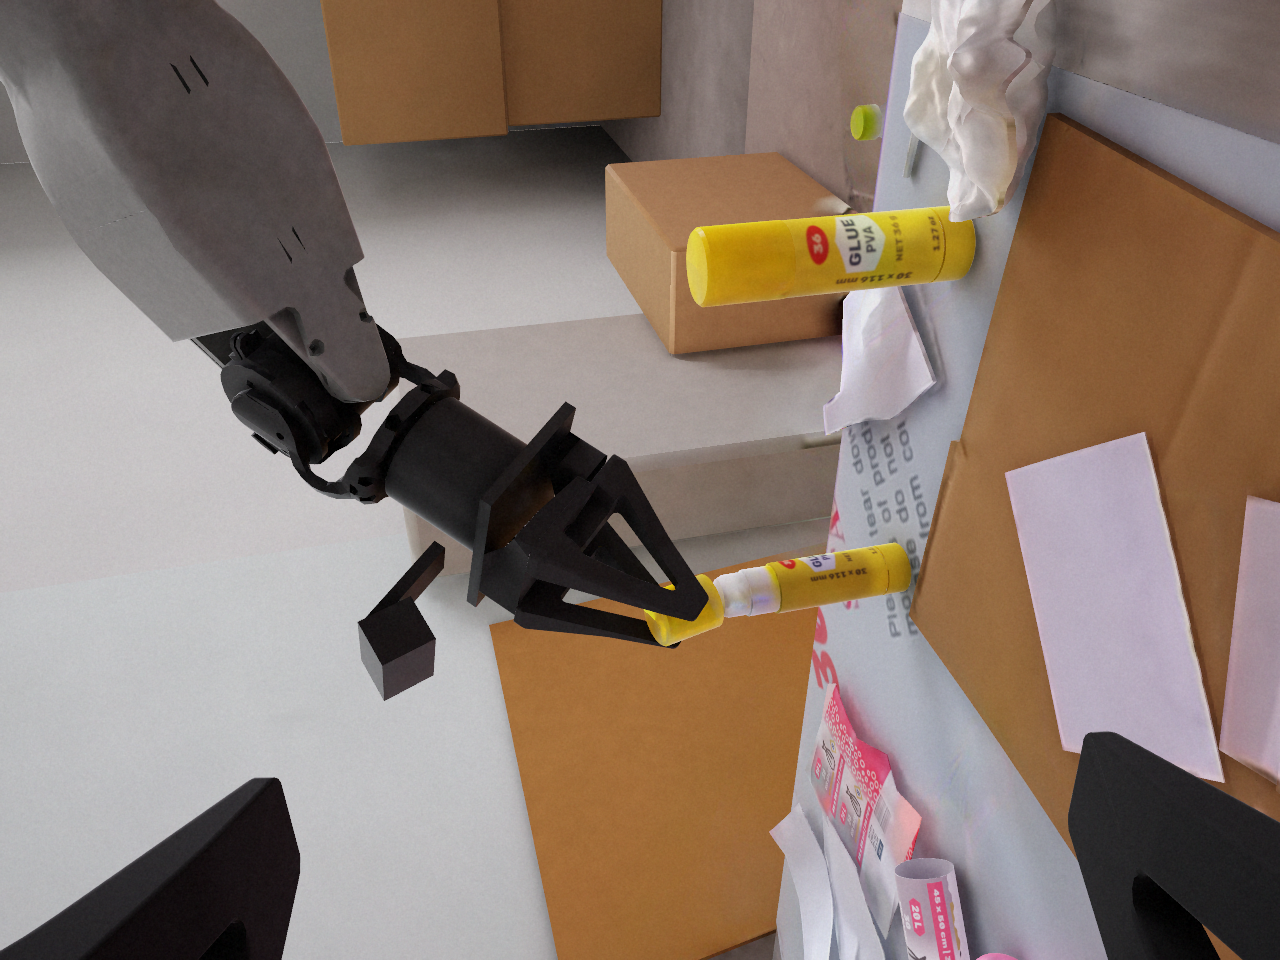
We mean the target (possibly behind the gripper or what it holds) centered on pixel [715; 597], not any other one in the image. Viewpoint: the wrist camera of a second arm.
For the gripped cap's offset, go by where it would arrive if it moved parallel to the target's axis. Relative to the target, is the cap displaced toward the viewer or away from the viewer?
Toward the viewer
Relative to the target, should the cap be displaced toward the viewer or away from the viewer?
Away from the viewer
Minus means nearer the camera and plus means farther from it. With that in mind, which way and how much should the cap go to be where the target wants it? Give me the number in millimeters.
+7 mm
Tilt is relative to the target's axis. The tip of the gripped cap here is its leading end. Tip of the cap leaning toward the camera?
No
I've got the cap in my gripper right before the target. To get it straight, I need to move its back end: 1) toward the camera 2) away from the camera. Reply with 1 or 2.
2
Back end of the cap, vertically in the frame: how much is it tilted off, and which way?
9°, down
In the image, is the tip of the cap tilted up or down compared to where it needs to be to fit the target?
up
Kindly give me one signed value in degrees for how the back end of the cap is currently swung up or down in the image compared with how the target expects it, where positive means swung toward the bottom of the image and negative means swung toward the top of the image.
+9°
